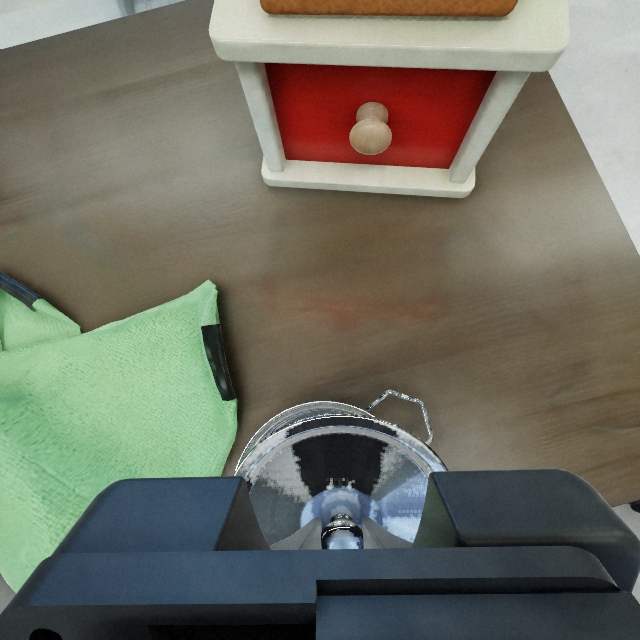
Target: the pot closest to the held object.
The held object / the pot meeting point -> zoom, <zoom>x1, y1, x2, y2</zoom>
<zoom>190, 260, 540, 610</zoom>
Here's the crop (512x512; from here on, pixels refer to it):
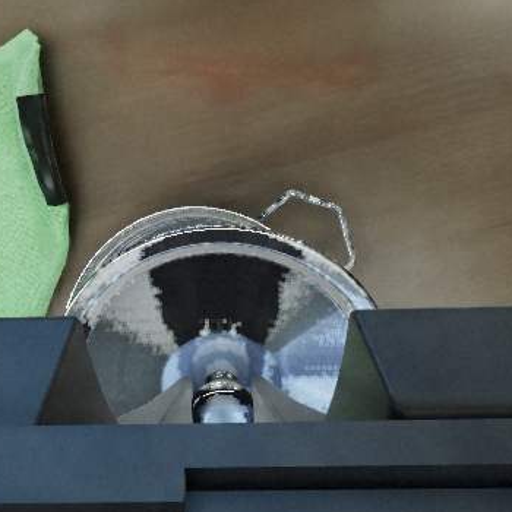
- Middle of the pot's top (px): [197, 350]
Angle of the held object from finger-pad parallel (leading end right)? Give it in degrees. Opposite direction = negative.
0
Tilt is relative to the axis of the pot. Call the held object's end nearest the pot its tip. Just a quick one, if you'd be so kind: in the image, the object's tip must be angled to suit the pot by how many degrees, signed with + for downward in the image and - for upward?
+24°
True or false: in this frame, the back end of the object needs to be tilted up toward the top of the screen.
True
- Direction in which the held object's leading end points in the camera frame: [0.03, -0.21, 0.98]
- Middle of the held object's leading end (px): [221, 379]
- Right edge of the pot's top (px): [339, 352]
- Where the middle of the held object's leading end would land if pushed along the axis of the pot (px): [220, 345]
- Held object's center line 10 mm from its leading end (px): [222, 407]
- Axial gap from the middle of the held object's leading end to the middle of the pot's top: 34 mm
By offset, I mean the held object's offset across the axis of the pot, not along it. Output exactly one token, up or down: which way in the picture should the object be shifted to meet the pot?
down
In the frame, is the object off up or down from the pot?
up
